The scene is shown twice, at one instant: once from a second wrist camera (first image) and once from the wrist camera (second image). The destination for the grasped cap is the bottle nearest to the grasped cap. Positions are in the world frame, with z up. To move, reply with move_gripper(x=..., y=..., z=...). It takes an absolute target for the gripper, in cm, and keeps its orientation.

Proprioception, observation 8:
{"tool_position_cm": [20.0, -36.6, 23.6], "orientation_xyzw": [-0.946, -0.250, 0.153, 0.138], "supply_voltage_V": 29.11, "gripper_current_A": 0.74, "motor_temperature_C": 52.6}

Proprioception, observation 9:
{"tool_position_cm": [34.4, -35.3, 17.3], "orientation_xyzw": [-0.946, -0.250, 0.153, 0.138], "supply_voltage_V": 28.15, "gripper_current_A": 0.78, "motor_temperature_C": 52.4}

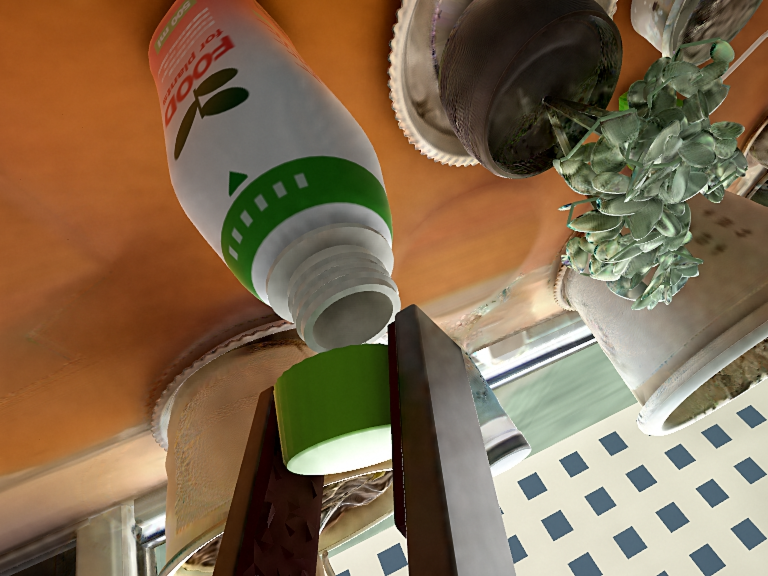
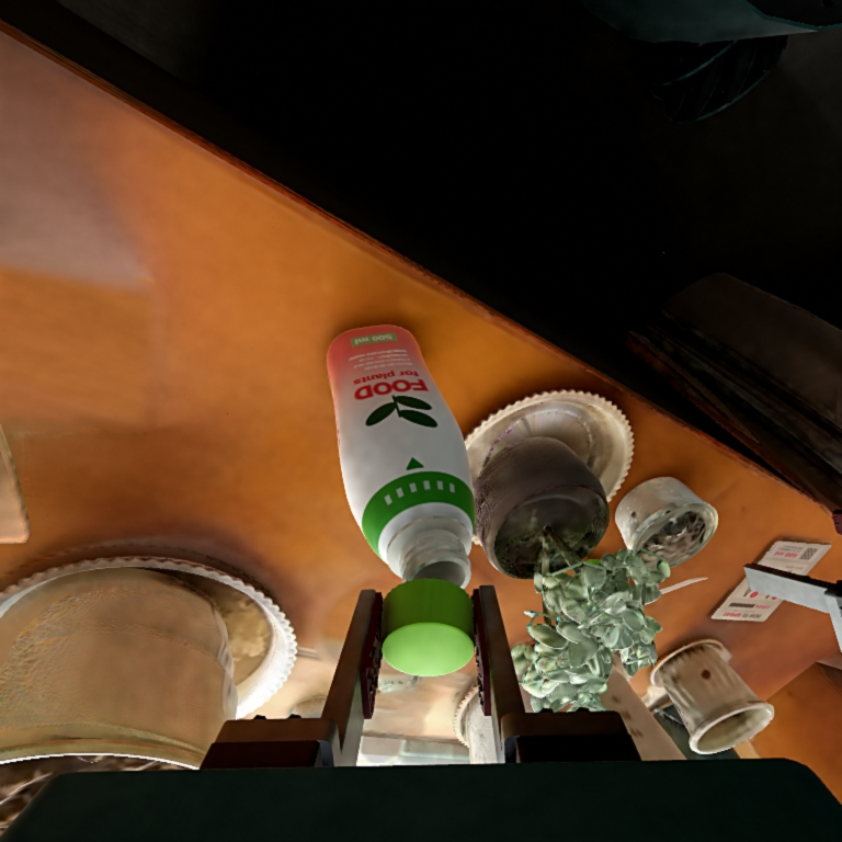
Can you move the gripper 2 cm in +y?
move_gripper(x=34.4, y=-33.3, z=17.3)

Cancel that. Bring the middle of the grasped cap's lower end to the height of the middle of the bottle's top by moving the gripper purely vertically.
move_gripper(x=34.4, y=-35.3, z=16.1)

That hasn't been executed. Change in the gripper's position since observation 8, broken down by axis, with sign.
[14.4, 1.3, -6.3]

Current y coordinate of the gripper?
-35.3
